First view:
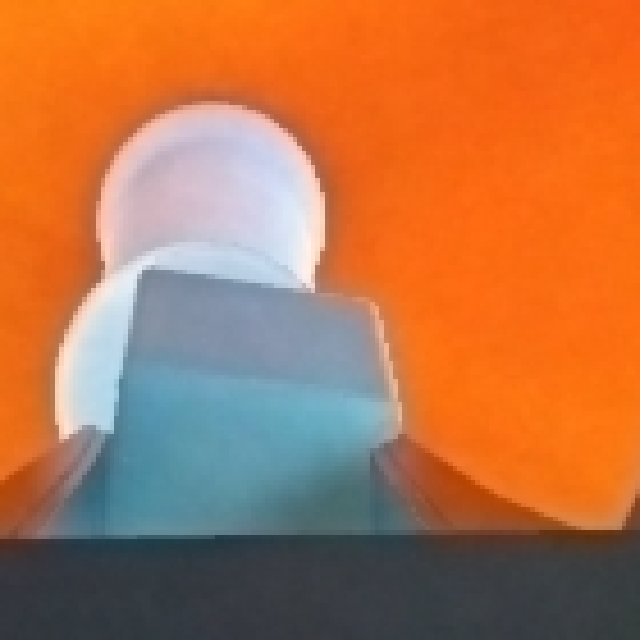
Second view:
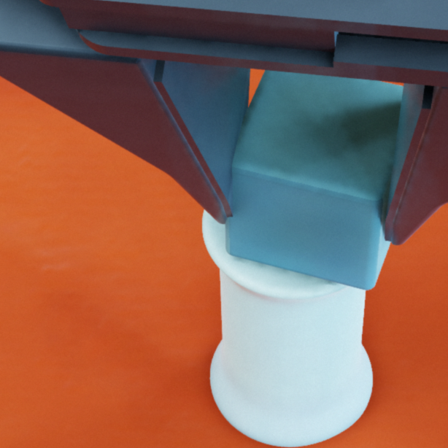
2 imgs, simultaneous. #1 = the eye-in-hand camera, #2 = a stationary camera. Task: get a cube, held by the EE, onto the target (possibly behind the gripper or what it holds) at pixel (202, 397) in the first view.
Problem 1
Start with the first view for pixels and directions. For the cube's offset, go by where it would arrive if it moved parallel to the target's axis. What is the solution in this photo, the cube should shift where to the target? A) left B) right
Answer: A

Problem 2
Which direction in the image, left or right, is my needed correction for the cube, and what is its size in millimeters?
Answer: Left, 3.9 mm

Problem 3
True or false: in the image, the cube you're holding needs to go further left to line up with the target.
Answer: True

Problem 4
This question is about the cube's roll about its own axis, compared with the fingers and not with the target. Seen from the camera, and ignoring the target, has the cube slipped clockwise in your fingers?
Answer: Yes

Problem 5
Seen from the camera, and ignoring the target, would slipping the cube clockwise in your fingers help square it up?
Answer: No
